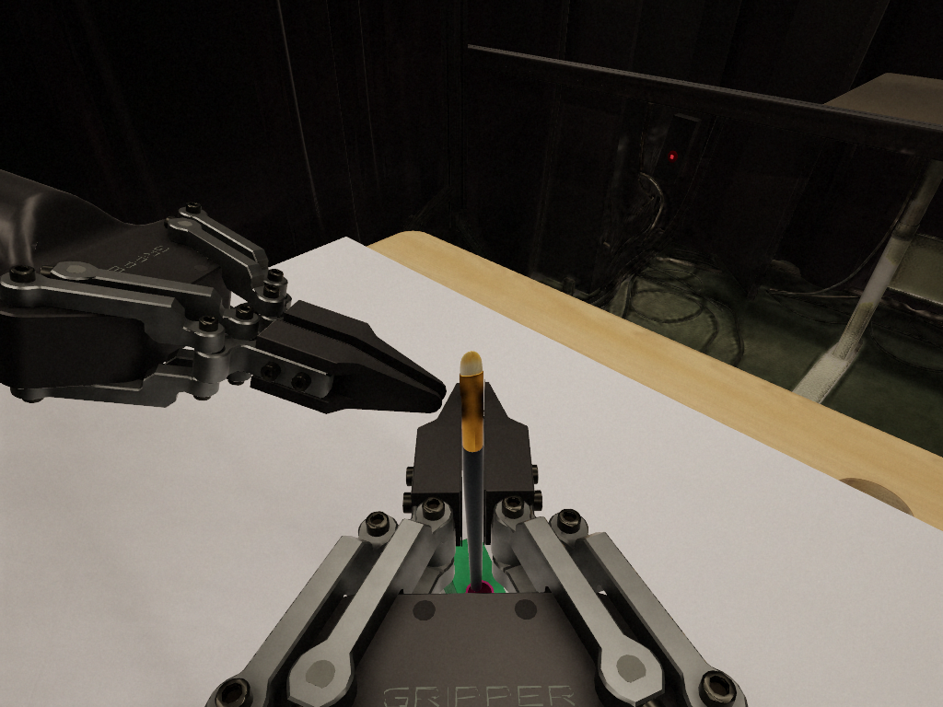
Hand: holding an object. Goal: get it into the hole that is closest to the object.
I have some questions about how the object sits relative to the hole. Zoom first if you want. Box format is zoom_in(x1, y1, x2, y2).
zoom_in(420, 540, 520, 640)
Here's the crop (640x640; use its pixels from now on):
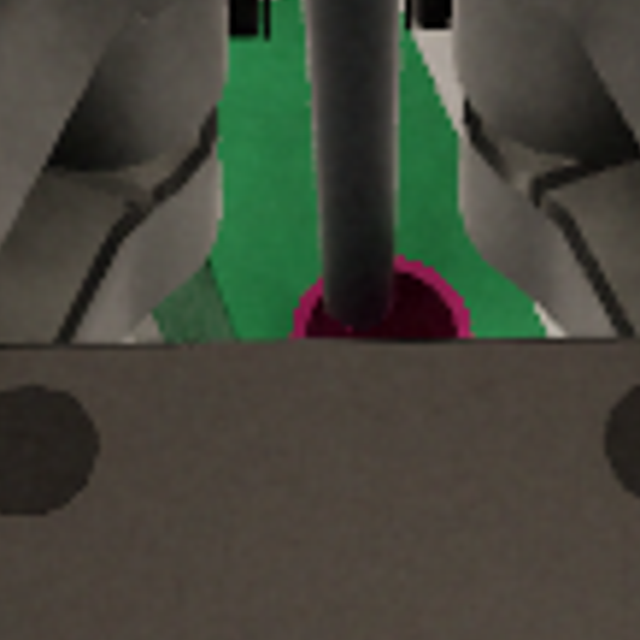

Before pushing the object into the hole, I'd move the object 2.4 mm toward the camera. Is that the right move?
Not yet. Swing the object's tail end 5 degrees away from the camera, pivoting on its lower end. Then make that move, and slide it straight in.

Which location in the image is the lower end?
[359, 301]

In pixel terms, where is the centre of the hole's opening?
[381, 339]

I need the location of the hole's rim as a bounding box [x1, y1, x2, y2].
[305, 268, 458, 413]

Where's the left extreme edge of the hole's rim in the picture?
[304, 338]

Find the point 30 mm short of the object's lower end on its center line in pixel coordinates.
[354, 97]

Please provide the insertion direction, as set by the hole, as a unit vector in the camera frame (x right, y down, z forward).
[0.00, 0.80, 0.60]

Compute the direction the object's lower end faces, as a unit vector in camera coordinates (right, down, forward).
[0.02, 0.74, 0.67]

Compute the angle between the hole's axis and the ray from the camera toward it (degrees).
30 degrees

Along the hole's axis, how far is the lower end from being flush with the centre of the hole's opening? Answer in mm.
1.1 mm

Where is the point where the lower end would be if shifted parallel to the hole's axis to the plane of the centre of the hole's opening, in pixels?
[359, 309]

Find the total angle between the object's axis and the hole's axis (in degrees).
5 degrees
